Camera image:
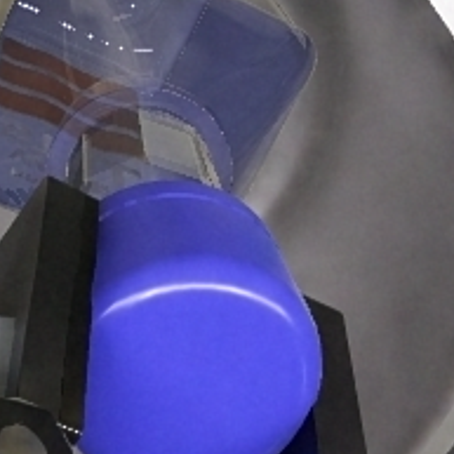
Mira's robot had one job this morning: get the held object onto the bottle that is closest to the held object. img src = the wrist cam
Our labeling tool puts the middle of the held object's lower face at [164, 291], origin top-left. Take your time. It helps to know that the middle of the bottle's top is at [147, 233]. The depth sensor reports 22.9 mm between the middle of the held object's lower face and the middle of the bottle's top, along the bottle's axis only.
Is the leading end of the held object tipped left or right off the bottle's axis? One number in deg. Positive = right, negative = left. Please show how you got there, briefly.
Leading end at [164, 291]
20 mm back along its center line: [190, 378]
If it were straight, that would be at [178, 380]
The difference has a component of 11.5 px right
At about 8.85 px/mm, that's 11.5 / 8.85 = 1.3 mm
Its back end leans asin(1.3 / 20) = 4° that way, so its leading end points left
So: -4

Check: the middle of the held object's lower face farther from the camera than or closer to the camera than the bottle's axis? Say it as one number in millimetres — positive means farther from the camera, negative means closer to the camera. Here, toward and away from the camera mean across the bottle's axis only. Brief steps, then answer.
Leading end at [164, 291], bottle at [147, 233]
Gap along the axis ≈ 22.9 mm
Pushed straight on, it lands at [151, 214]
Its miss has a component of 17.6 px closer to the camera
Scale that way ≈ 5.94 px/mm
Offset = 17.6 / 5.94 = 3.0 mm
So: -3.0
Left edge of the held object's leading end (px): [45, 313]
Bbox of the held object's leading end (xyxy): [44, 181, 282, 393]
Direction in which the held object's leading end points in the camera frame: [-0.11, -0.32, 0.94]
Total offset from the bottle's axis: 3.1 mm
